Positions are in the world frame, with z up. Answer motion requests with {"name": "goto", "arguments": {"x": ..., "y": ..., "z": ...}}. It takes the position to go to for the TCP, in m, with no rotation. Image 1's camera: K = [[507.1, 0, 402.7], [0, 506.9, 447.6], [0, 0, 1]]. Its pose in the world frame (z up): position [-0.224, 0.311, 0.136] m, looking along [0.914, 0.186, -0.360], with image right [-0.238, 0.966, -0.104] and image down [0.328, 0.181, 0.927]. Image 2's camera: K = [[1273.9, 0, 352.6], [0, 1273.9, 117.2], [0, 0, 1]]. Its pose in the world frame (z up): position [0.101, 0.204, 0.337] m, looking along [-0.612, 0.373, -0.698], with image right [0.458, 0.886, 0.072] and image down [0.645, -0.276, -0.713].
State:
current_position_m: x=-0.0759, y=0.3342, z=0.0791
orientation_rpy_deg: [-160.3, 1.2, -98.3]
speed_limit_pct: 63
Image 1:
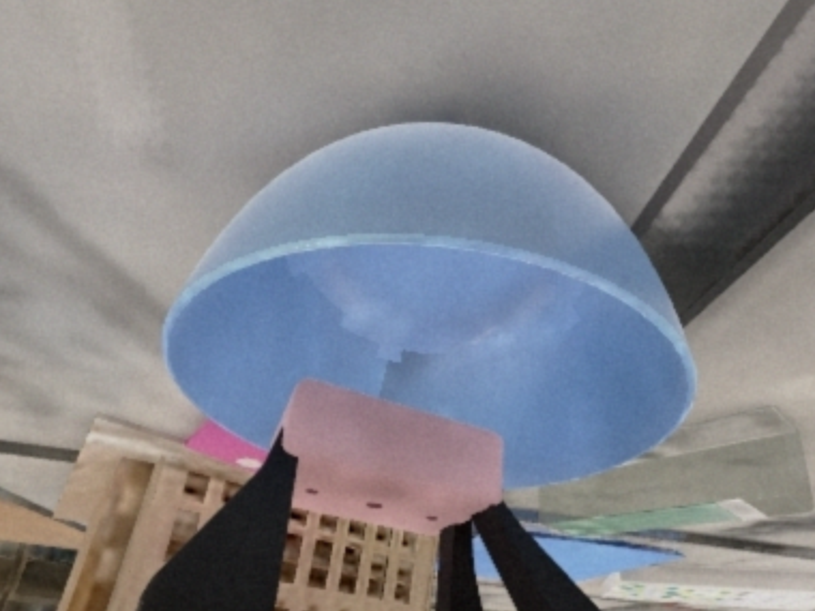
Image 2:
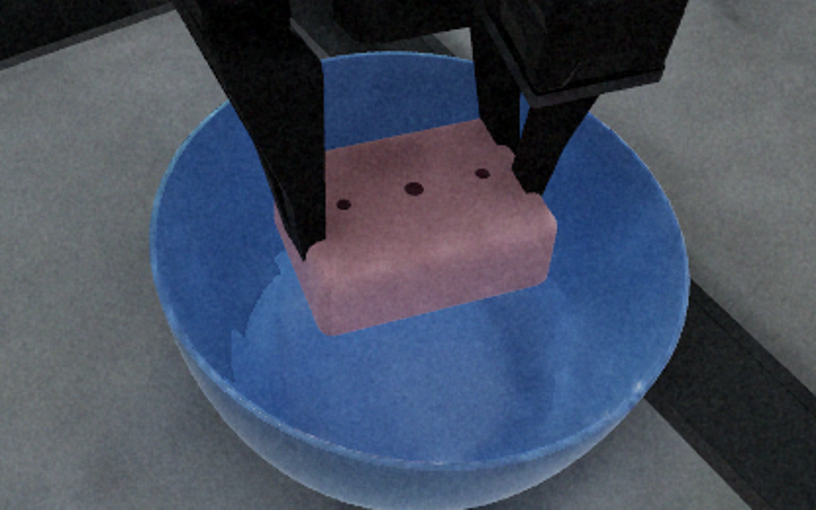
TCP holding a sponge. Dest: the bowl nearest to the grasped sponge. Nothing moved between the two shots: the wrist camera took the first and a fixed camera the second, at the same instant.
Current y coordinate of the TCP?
0.3342

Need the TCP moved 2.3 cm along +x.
{"name": "goto", "arguments": {"x": -0.0529, "y": 0.3342, "z": 0.0791}}
